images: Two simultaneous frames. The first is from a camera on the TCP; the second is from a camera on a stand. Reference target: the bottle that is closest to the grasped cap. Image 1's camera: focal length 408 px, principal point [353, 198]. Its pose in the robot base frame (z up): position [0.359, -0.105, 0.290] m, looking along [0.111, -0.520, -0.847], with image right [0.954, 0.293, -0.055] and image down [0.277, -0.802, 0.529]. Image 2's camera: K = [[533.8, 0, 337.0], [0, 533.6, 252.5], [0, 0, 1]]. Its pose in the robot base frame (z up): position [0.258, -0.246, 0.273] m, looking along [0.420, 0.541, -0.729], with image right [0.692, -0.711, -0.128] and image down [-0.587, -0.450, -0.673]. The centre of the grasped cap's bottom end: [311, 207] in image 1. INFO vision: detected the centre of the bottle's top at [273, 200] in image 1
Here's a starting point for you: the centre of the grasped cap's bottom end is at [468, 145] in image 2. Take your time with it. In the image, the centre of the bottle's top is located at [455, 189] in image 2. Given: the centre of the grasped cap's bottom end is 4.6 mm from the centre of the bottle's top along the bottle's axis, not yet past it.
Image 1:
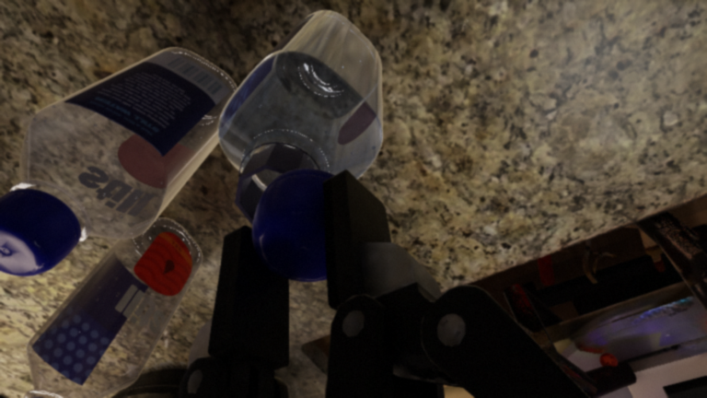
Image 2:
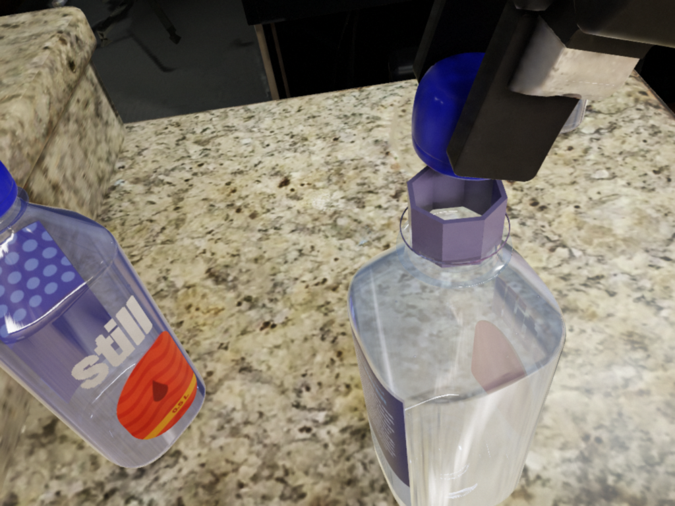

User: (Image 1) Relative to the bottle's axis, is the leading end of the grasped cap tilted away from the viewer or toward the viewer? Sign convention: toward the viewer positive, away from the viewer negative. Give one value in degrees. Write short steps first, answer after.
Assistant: If it were straight, the grasped cap would be seen about 34° from end-on
It's seen about 39° from end-on
Its tail end leans 39 - 34 = 5° away from the viewer, so its leading end points toward the viewer
Answer: 5

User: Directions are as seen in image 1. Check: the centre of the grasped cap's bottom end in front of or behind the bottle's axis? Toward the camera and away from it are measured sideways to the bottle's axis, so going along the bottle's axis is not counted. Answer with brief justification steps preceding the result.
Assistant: Image 1: leading end at [311, 207], bottle at [273, 200]
Image 2: leading end at [468, 145], bottle at [455, 189]
Let g be the gap along the axis, d the offset away from image 1's camera, and s the offset to the right in image 1
s ≈ 12.4 mm
In image 1 it looks -2.6 mm out along the axis: 0.58 g + 0.82 d - 0.06 s = -2.6
In image 2 it looks 12.1 mm out along the axis: 0.75 g - 0.4 d + 0.52 s = 12.1
Solving: g = 4.6 mm, d = -5.5 mm
Answer: in front

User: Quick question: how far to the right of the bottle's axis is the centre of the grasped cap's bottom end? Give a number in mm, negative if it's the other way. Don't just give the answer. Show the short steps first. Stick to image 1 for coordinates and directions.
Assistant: Leading end at [311, 207], bottle at [273, 200]
Gap along the axis ≈ 4.6 mm
Pushed straight on, it lands at [313, 199]
Its miss has a component of 37.8 px to the right
Scale that way ≈ 3.06 px/mm
Offset = 37.8 / 3.06 = 12.4 mm
Answer: 12.4

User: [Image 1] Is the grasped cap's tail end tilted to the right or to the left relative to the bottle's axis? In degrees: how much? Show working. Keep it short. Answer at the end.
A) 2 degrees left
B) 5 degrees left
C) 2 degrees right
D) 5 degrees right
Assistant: Leading end at [311, 207]
20 mm back along its center line: [302, 251]
If it were straight, that would be at [301, 246]
The difference has a component of 3.0 px to the right
At about 3.59 px/mm, that's 3.0 / 3.59 = 0.8 mm
Its tail end leans asin(0.8 / 20) = 2° that way, so its leading end points to the left
Answer: C
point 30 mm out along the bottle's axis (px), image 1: [248, 260]
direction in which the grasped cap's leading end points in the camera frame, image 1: [0.04, -0.60, 0.80]
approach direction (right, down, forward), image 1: [0.06, -0.53, 0.85]
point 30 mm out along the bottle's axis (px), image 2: [459, 87]
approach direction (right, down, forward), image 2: [0.13, 0.67, 0.73]
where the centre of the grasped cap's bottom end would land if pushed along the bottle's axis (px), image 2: [468, 158]
